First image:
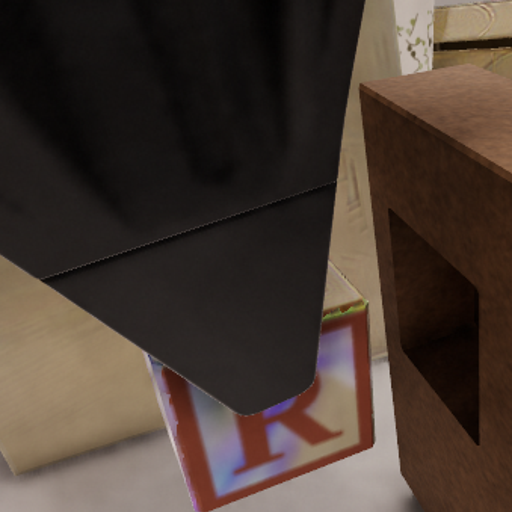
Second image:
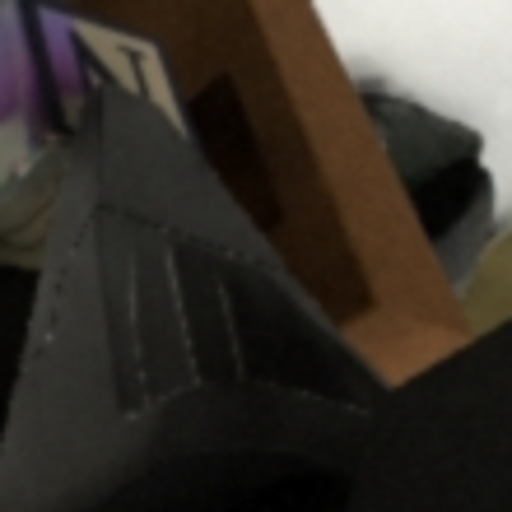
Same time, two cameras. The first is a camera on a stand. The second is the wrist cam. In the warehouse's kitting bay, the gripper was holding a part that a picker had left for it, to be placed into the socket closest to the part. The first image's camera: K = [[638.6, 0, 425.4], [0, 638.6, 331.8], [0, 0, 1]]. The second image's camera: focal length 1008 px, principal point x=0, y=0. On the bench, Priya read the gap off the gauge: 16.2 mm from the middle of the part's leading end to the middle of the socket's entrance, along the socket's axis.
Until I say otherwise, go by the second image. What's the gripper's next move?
Swing the part's rear end 5.0° up in the image, pivoting on its leading end. Move the part 0.0018 m down in the image and 0.0038 m farther from the camera. Then slide it straight in.
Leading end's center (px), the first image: x=337, y=333
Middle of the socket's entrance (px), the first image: x=432, y=324
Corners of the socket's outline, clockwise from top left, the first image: x=387, y=206, x=479, y=289, x=479, y=448, x=400, y=348
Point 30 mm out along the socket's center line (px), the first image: x=266, y=378
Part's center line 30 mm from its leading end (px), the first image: x=155, y=387
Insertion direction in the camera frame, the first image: [0.90, -0.30, 0.33]
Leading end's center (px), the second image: x=134, y=159
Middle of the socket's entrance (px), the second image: x=187, y=192
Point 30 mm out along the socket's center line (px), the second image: x=51, y=139
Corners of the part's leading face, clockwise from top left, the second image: x=166, y=37, x=220, y=184, x=101, y=285, x=65, y=140
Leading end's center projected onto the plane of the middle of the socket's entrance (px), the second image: x=205, y=187
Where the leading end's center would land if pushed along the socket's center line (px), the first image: x=422, y=306
